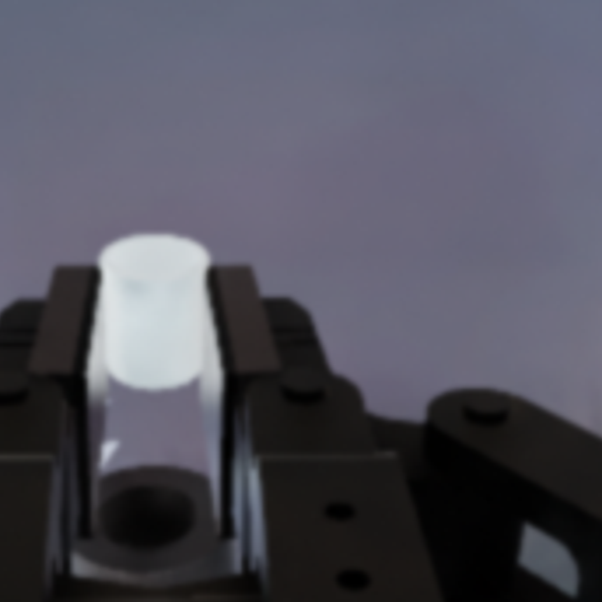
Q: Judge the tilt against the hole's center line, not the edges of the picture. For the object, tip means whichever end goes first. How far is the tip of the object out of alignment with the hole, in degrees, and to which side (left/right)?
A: 4 degrees, left

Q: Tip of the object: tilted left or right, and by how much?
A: Left by 4°

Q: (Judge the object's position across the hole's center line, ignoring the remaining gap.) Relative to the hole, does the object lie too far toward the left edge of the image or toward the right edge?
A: It lies too far toward the right edge.

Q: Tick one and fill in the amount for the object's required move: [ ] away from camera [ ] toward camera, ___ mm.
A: Toward camera, 3.4 mm
